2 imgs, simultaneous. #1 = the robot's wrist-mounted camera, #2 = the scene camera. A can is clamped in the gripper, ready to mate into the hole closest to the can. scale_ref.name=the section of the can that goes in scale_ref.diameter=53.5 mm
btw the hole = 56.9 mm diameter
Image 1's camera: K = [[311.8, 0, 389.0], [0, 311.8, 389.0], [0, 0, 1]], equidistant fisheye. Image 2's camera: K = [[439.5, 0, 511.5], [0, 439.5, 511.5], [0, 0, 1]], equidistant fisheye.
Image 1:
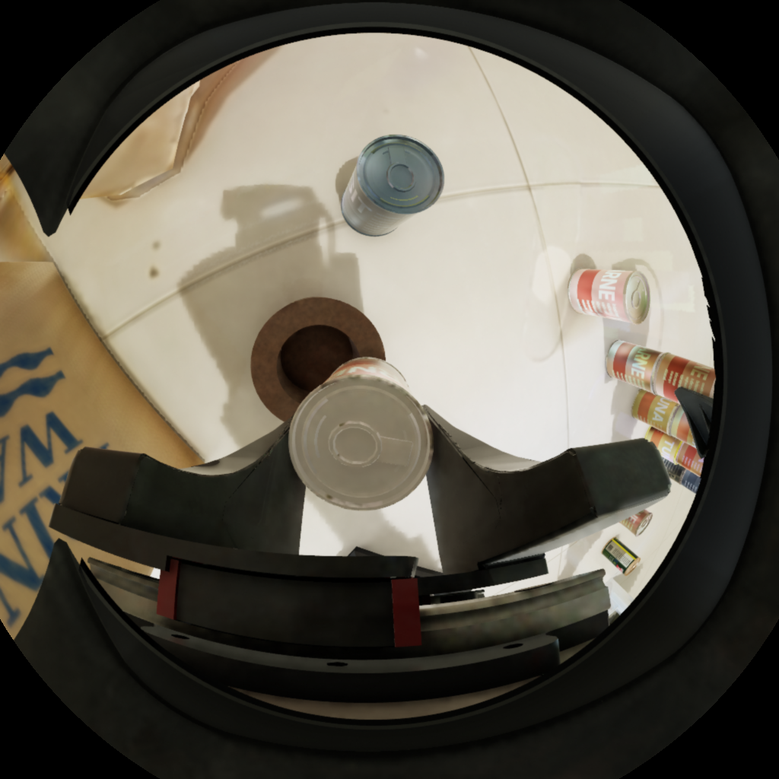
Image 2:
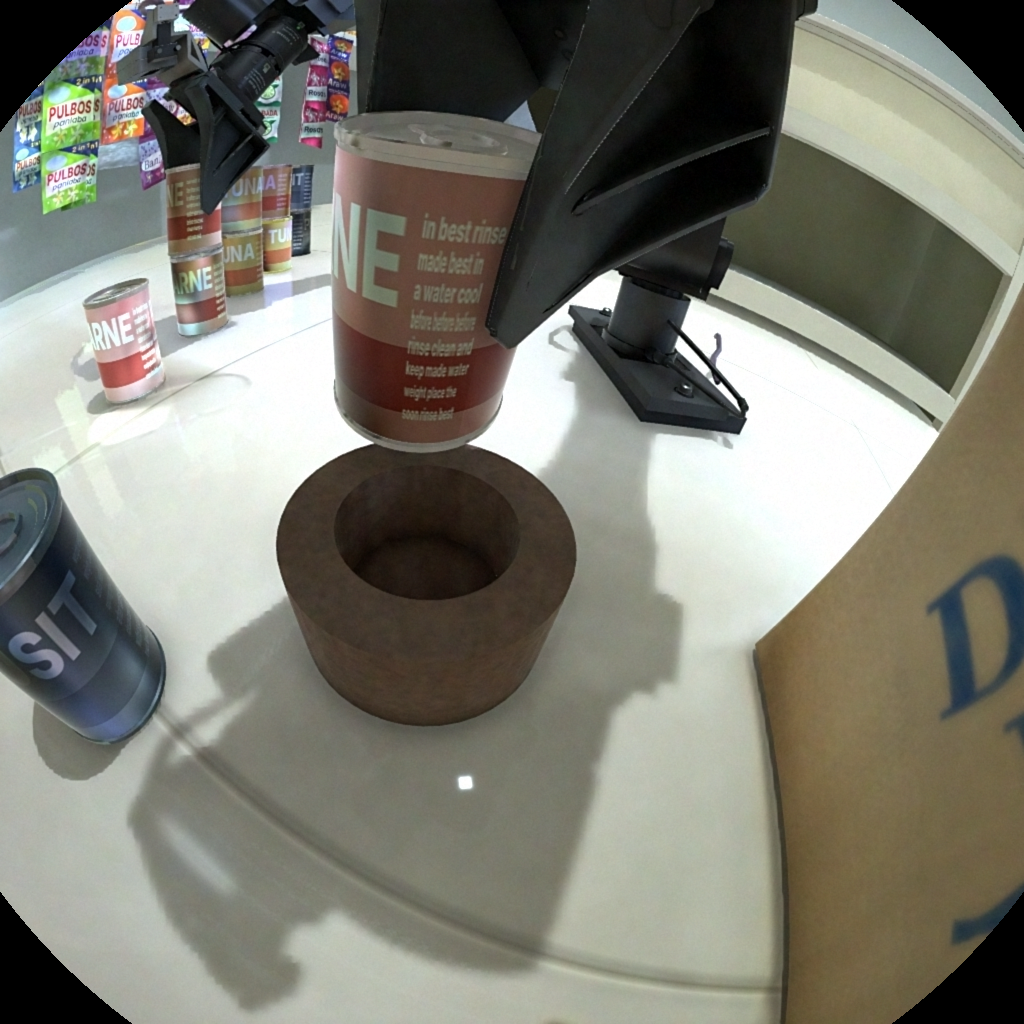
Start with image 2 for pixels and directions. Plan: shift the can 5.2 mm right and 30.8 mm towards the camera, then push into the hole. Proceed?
No. Tilt the can's tail end 2.0° left and 14.8° away from the camera, pivoting on its leading end. Then make that move, and slide it straight in.
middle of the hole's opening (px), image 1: [318, 367]
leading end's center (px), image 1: [366, 401]
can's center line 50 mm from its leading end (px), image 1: [363, 424]
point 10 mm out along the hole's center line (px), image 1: [319, 371]
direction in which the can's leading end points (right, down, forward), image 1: [-0.04, -0.17, 0.98]
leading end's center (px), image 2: [418, 388]
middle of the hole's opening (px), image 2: [427, 522]
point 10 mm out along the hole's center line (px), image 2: [429, 498]
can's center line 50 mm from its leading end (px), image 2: [438, 242]
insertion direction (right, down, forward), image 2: [-0.17, 0.72, 0.67]
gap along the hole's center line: 28.8 mm
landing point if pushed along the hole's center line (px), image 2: [414, 460]
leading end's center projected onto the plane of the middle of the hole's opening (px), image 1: [358, 387]

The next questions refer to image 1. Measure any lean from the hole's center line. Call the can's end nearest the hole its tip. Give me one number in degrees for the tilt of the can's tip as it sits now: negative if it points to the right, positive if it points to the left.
-9.2°
